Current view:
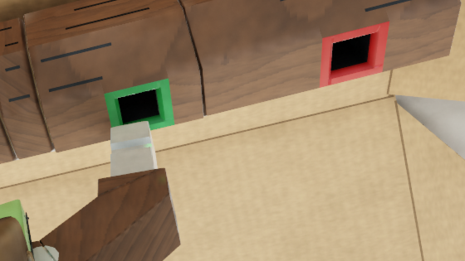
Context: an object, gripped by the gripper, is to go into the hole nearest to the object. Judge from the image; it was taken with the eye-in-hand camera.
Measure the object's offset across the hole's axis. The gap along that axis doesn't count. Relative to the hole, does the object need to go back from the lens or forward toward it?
Forward toward the lens, 1.9 mm.
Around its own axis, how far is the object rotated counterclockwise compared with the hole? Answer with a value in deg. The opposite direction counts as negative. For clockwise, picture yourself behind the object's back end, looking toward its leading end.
2
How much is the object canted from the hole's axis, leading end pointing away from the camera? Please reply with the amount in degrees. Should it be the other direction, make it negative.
17
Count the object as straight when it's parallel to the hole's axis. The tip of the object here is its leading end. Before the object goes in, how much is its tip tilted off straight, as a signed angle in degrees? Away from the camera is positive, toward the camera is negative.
+17°
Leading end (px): [132, 135]
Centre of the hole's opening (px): [140, 109]
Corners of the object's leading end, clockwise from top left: [113, 124], [144, 118], [151, 145], [120, 151]
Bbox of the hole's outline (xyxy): [116, 88, 163, 130]
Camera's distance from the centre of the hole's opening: 19.8 cm
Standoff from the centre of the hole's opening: 8.1 mm
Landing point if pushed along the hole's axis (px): [127, 118]
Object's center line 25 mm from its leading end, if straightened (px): [151, 194]
